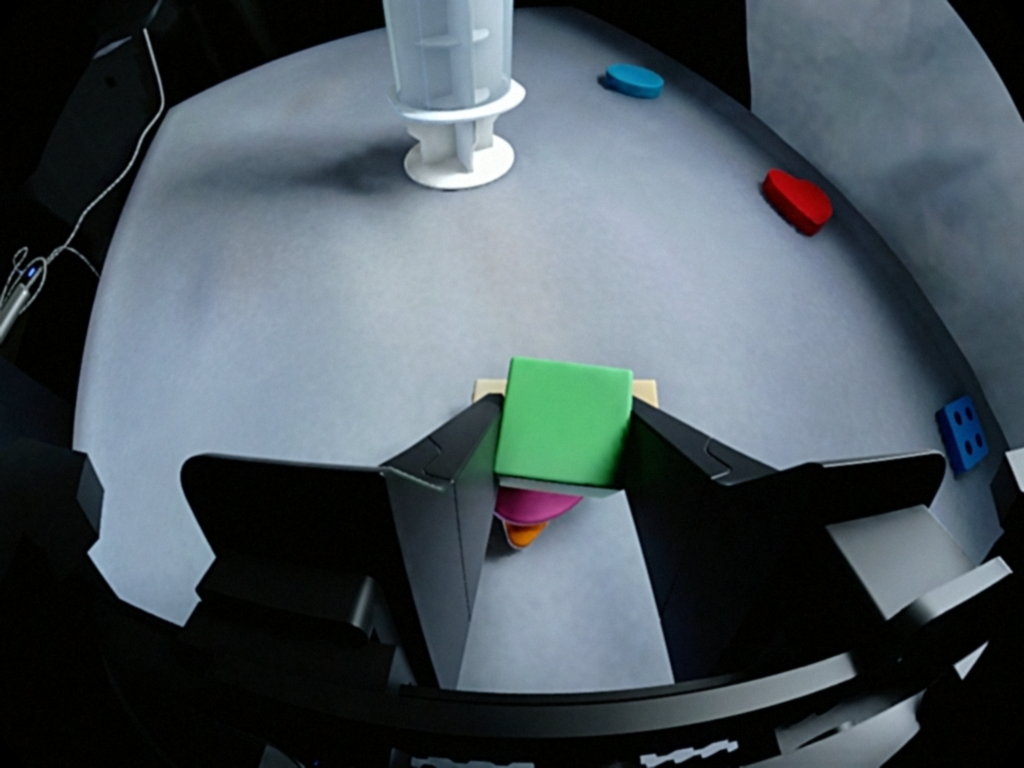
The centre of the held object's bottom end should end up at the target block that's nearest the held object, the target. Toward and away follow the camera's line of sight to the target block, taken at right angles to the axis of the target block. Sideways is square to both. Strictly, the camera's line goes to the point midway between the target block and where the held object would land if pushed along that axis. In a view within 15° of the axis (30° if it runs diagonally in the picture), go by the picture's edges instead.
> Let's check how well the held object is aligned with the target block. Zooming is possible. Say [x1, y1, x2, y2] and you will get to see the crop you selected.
[350, 250, 710, 610]
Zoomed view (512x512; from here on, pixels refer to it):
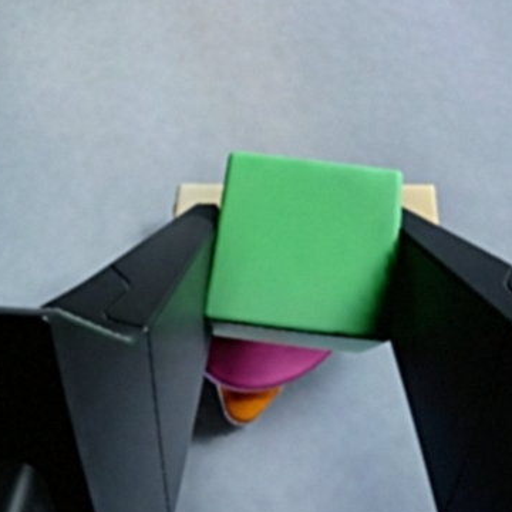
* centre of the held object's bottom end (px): (295, 275)
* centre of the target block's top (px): (309, 230)
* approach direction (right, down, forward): [-0.02, 0.45, 0.89]
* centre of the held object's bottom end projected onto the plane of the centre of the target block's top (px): (293, 281)
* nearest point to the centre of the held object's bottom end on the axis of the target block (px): (311, 223)
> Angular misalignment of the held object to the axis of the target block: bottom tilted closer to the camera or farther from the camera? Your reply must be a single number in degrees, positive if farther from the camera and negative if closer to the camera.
8
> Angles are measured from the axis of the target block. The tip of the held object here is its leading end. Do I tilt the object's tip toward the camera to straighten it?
Yes.
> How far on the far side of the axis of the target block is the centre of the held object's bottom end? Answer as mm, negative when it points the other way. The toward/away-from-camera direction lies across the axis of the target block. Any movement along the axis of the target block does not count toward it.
-11.7
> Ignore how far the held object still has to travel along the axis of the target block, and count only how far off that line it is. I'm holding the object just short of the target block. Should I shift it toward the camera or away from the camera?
I should shift it away from the camera.
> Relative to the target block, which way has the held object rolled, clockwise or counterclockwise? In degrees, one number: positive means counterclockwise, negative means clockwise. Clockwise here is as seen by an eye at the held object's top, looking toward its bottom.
-9
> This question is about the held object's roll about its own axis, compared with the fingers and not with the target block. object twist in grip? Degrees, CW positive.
+7°
